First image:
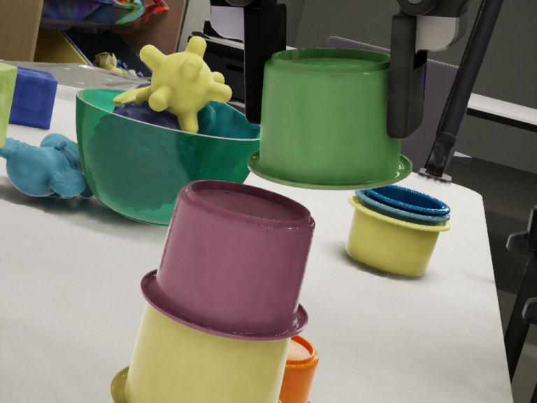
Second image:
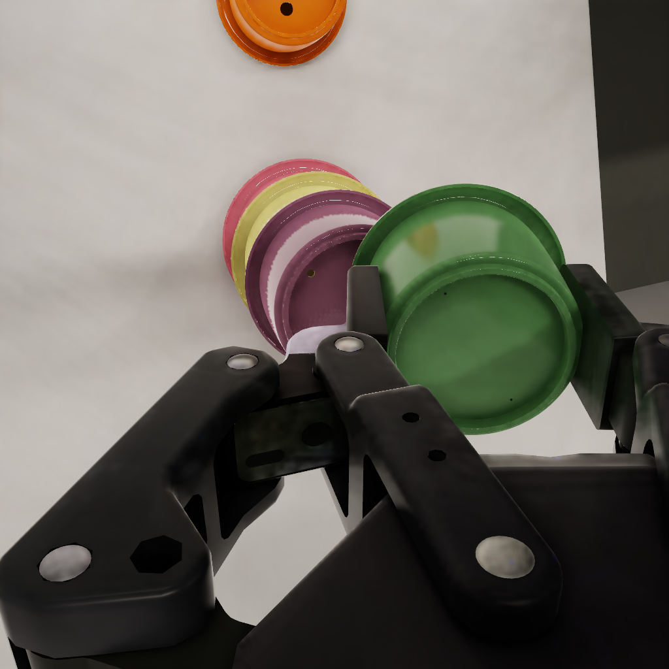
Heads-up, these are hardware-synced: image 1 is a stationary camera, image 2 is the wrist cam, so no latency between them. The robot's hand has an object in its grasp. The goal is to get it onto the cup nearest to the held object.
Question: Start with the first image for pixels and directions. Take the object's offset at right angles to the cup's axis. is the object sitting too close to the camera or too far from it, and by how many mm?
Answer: too far from the camera, 2.0 mm

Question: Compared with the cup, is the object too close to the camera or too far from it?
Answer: Too far

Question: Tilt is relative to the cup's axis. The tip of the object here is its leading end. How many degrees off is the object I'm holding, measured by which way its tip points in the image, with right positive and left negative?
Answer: 12°

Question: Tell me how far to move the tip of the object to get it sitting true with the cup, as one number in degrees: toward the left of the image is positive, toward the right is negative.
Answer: 12°

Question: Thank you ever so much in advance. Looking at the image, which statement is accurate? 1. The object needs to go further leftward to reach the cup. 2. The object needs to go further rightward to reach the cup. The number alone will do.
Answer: 1

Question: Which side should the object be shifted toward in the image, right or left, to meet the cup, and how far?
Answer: Left, 23.3 mm

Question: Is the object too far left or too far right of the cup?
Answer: right

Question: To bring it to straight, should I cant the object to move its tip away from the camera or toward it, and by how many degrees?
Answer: Tip toward the camera, 6°

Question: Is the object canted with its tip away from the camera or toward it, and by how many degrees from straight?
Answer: Tip away from the camera, 6°
